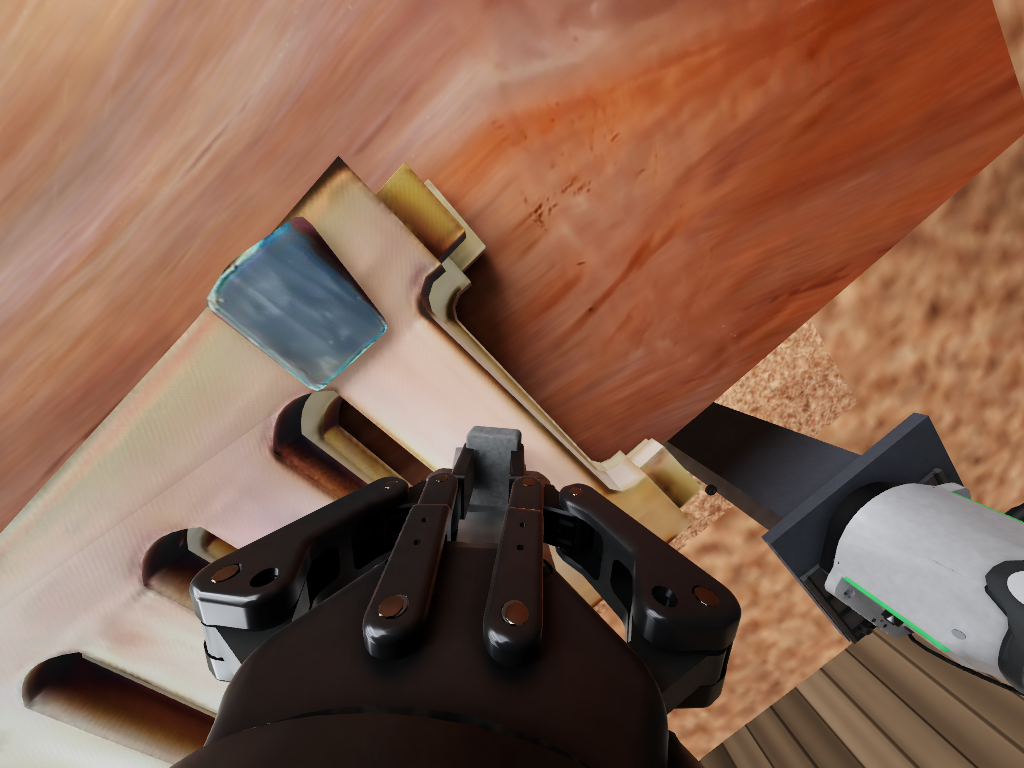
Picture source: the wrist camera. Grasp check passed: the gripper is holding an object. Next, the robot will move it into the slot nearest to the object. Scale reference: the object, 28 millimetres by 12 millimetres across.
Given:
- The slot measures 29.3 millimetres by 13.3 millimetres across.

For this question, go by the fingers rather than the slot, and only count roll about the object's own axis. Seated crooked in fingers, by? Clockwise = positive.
+6°

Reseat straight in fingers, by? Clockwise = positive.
-6°

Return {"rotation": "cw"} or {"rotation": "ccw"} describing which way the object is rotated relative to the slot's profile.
{"rotation": "cw"}
